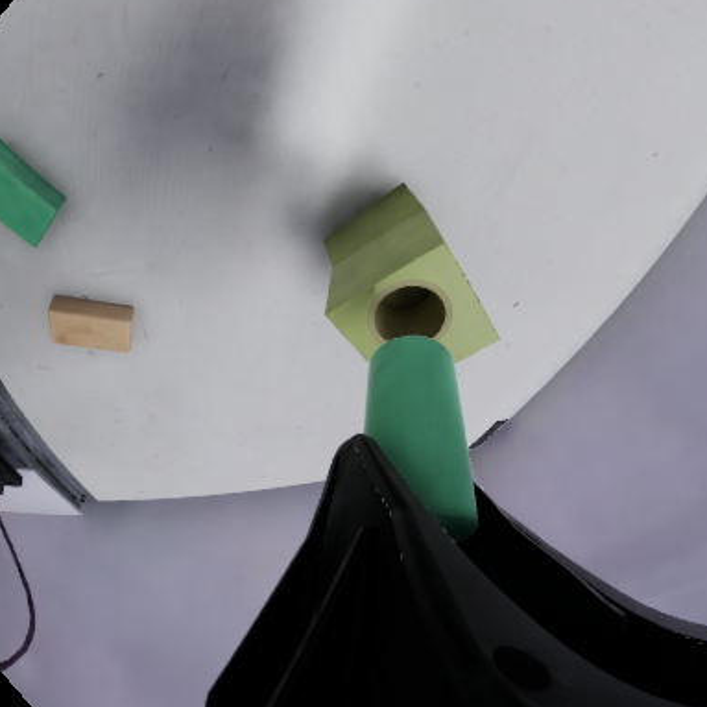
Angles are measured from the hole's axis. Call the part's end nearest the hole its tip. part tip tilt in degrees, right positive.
5.8
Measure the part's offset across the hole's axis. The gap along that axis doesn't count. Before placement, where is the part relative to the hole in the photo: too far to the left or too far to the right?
It's too far to the left.
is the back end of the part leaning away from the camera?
yes
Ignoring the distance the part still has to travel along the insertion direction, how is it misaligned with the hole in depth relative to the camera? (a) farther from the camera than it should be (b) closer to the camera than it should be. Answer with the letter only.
b
